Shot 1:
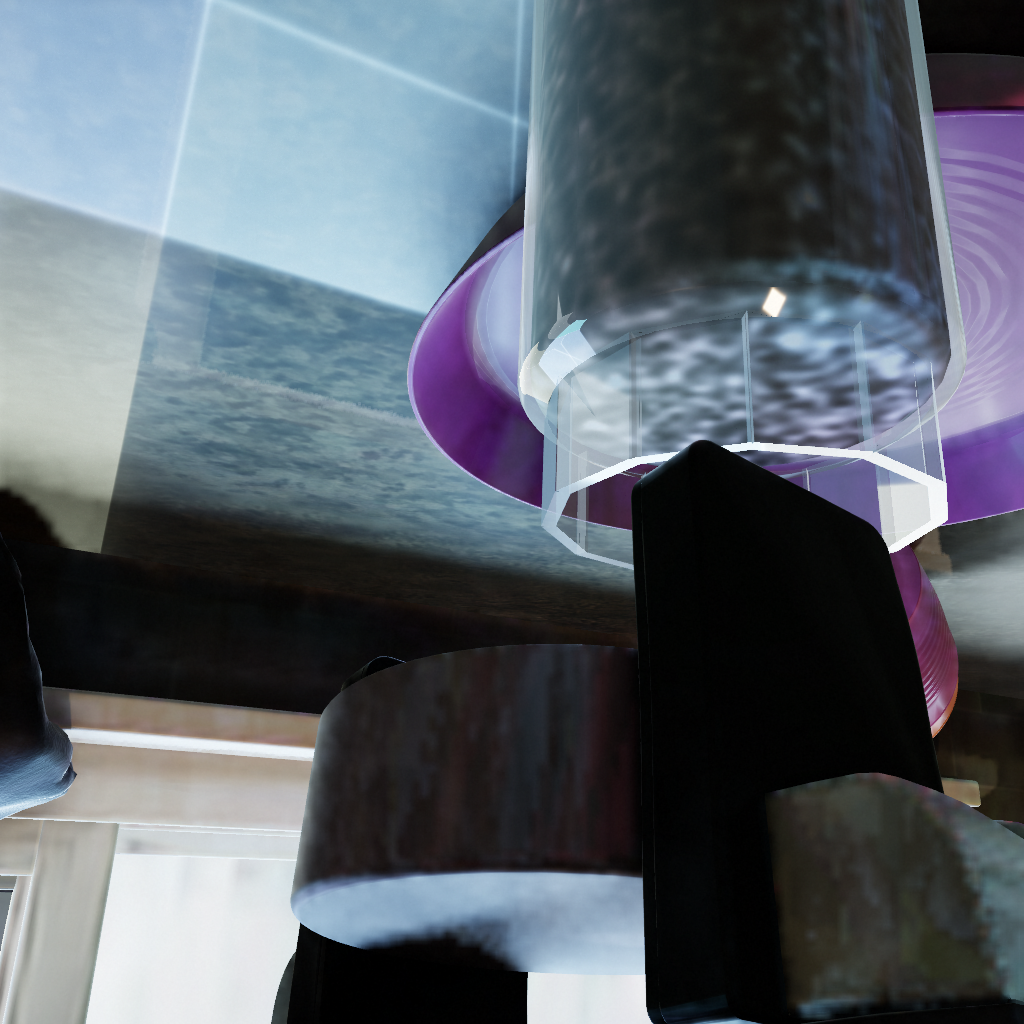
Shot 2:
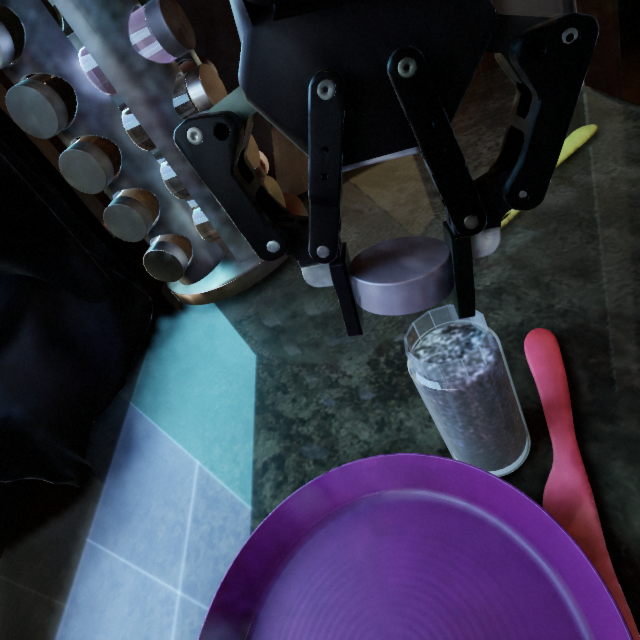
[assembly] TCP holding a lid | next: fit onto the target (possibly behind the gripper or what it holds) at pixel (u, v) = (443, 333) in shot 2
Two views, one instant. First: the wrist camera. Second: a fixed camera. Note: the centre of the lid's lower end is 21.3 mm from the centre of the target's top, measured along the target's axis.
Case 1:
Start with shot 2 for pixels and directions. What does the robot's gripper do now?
Swing the lid's rear end 12° to the left and 7° toward the viewer, pivoting on its leading end. Move the lid 8 mm to the right and 13 mm toward the viewer. Then guide it straight on.
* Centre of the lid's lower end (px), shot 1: (565, 749)
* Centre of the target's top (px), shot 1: (736, 523)
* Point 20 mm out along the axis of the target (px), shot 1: (746, 740)
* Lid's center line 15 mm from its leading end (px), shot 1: (563, 935)
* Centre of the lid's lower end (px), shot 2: (403, 288)
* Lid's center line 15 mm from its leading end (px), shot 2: (398, 257)
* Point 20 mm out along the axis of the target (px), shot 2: (430, 300)
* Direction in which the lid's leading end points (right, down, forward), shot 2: [0.24, 0.82, 0.51]
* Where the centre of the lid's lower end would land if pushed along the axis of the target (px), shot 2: (418, 322)
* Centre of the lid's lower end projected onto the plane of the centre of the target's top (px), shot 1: (570, 520)

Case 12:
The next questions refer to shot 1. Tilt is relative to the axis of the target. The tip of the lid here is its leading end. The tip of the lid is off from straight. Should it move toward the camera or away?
toward

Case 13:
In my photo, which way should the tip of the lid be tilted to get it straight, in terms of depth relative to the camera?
Toward the camera

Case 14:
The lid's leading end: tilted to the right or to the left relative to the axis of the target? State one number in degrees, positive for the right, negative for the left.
-2

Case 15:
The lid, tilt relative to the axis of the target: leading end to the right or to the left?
Left
